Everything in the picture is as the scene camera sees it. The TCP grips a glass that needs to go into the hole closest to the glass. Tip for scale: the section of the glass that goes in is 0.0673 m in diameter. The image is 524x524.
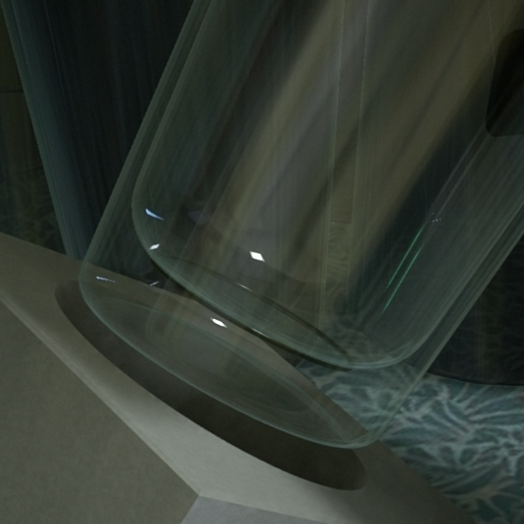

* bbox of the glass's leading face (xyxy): [76, 288, 362, 454]
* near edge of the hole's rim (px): [188, 418]
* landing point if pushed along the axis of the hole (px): [213, 379]
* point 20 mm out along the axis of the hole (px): [269, 291]
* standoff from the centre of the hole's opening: 2.5 mm
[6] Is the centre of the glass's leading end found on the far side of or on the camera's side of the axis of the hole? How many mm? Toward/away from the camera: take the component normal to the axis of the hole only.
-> 1.8 mm to the far side
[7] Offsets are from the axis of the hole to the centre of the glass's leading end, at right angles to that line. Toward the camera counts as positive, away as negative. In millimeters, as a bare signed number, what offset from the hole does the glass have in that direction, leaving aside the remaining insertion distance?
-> -1.8
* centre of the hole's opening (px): [212, 381]
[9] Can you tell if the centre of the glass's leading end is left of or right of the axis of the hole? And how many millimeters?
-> 0.0 mm
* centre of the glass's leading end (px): [220, 368]
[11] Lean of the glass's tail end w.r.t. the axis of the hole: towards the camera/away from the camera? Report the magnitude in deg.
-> 1° away
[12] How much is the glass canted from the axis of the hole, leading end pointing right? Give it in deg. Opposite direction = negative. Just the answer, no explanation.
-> 4
